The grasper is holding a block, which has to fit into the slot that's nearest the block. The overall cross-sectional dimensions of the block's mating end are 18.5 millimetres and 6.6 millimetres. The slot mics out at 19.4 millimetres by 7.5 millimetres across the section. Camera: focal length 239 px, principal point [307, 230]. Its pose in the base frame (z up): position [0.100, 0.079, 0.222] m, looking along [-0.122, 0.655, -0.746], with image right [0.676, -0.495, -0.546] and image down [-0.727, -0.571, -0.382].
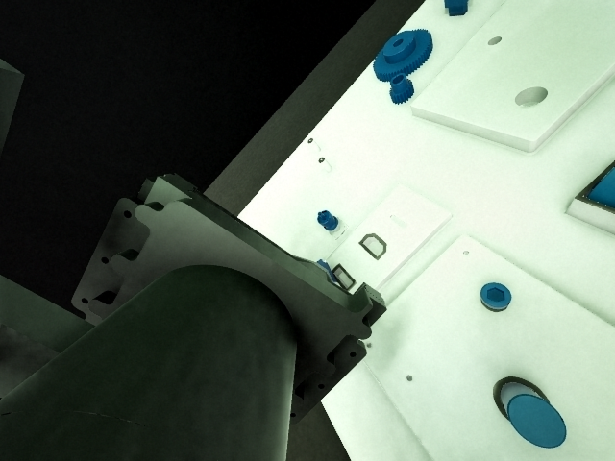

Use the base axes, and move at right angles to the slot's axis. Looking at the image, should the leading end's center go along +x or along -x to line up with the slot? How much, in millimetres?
5.8 mm +x
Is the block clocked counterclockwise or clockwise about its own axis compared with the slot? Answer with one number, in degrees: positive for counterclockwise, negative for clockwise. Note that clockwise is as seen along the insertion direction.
-16
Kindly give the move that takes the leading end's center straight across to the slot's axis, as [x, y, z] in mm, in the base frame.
[5.8, -7.9, 0.0]
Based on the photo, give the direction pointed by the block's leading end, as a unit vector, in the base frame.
[0.17, 0.15, -0.98]
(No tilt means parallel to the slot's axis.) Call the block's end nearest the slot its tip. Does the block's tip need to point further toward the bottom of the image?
Yes
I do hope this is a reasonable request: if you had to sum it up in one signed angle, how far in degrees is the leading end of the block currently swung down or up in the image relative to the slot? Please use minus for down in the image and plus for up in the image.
+12°
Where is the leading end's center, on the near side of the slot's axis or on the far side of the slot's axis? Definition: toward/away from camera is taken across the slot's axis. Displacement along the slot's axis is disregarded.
Far side
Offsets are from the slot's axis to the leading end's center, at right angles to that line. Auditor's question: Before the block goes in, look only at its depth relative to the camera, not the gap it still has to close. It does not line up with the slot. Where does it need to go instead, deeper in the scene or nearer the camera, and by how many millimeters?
Nearer the camera, 9.4 mm
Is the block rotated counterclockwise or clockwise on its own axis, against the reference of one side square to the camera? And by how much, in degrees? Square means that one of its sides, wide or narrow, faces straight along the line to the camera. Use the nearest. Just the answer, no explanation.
32 deg counterclockwise
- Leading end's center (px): [329, 274]
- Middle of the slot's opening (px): [342, 277]
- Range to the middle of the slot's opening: 20.5 cm
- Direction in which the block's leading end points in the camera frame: [0.57, 0.17, 0.80]
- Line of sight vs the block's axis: 30 deg
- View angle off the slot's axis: 29 deg
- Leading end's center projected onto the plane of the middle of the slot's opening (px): [332, 275]
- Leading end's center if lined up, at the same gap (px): [339, 275]
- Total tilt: 13 deg
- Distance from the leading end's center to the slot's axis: 9.8 mm
